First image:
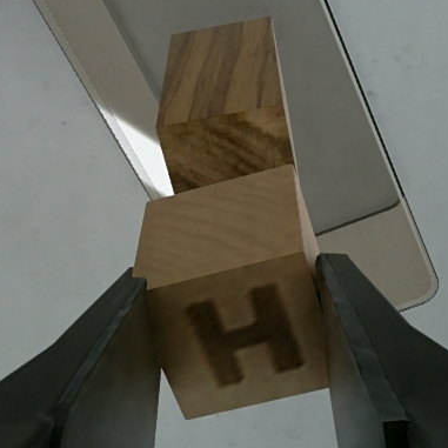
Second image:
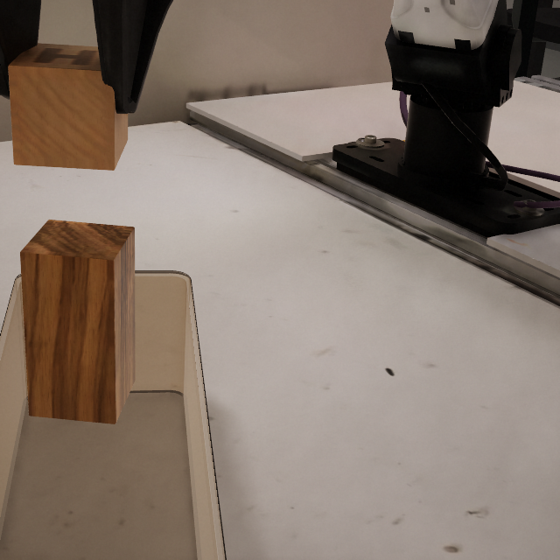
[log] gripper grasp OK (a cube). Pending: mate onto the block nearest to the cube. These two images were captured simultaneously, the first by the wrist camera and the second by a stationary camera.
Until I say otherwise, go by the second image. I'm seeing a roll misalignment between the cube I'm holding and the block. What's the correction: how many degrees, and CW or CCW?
6° CW

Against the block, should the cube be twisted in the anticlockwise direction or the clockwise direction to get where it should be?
clockwise

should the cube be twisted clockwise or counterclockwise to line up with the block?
clockwise

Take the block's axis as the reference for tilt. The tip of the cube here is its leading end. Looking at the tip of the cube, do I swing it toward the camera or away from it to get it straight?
Toward

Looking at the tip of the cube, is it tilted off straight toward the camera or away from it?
Away

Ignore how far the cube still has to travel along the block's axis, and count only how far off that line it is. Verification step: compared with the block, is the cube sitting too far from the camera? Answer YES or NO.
YES

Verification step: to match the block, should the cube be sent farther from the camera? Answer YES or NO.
NO

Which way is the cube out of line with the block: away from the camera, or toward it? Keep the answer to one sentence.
It is out of line away from the camera.

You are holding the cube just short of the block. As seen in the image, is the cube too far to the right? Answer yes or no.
No

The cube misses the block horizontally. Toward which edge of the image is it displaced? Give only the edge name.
left

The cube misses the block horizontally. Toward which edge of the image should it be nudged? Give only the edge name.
right

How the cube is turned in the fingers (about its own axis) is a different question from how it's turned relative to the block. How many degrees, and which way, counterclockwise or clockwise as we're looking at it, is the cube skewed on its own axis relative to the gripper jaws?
13 degrees counterclockwise
